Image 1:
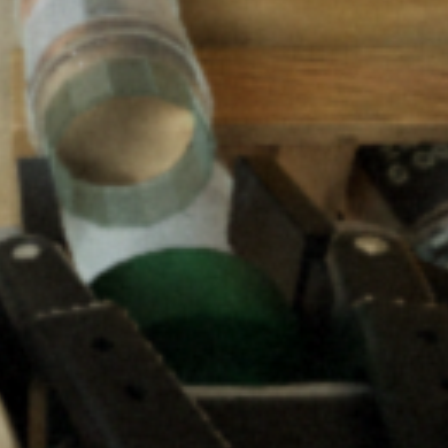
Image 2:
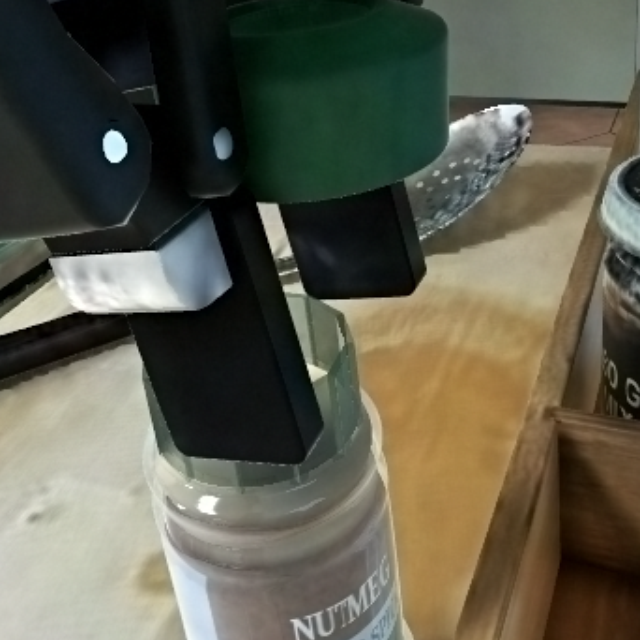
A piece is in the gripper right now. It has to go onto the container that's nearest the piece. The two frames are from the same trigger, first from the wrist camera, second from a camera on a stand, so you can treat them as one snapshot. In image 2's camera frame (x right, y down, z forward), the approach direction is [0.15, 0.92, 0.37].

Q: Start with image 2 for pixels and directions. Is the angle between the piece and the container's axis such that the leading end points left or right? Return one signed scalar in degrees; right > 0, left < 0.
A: -1
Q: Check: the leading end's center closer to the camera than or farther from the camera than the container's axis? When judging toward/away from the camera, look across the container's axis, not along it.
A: closer
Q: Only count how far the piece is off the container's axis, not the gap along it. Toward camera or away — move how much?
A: 2.9 mm away from the camera.
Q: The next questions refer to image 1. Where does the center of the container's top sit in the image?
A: (130, 163)
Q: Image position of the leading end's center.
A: (173, 331)
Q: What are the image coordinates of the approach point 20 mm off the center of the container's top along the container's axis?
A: (145, 224)
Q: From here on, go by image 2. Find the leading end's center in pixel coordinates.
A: (306, 146)
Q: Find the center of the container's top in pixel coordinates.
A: (245, 345)
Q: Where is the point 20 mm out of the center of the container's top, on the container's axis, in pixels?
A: (226, 234)
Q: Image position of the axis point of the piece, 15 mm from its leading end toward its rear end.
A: (295, 44)
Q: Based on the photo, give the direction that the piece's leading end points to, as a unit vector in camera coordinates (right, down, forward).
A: [0.14, 0.92, 0.37]
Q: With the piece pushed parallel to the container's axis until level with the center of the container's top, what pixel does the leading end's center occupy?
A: (332, 343)
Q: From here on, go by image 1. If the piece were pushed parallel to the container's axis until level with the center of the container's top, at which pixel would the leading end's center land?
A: (144, 215)
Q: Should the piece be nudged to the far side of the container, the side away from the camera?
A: No
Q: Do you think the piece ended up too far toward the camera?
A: No
